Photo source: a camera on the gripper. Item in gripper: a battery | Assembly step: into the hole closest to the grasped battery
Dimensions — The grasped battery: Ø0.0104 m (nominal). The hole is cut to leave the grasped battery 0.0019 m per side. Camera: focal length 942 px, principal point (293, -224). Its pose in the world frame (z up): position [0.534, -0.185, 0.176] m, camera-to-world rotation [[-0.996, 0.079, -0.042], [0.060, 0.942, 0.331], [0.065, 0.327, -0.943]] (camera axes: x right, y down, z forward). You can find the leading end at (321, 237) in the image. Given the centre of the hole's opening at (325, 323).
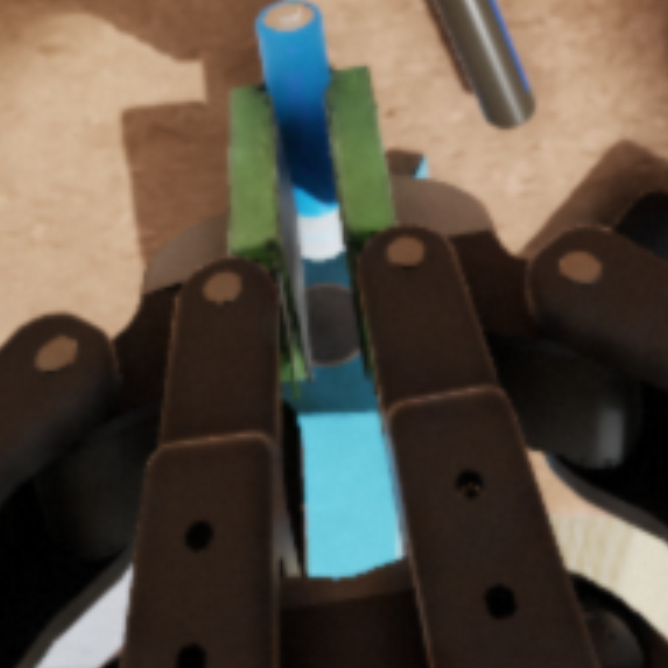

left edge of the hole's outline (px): (282, 325)
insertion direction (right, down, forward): [0.06, 0.94, 0.33]
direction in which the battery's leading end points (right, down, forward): [0.13, 0.94, 0.30]
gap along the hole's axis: 9 mm
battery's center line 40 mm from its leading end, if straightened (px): (308, 36)
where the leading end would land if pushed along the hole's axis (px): (324, 279)

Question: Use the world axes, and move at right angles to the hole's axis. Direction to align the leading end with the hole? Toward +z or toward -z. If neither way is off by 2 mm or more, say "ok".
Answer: +z

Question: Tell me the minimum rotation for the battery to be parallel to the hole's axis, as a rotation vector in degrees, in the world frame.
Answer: [-2, 0, -4]

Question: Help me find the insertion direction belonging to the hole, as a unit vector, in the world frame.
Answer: [0.00, 1.00, 0.00]

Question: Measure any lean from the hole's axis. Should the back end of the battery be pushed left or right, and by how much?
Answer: Right, 4°

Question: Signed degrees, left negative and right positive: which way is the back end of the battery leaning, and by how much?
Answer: -4°

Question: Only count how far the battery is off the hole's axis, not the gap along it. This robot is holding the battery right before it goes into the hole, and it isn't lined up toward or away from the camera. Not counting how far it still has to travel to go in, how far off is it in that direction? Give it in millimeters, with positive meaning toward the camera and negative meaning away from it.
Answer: -9 mm

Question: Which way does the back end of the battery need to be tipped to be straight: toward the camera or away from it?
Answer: The back end needs to be tipped toward the camera.

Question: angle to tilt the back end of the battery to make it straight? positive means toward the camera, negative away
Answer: +2°
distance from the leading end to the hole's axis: 9 mm
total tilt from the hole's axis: 4 degrees
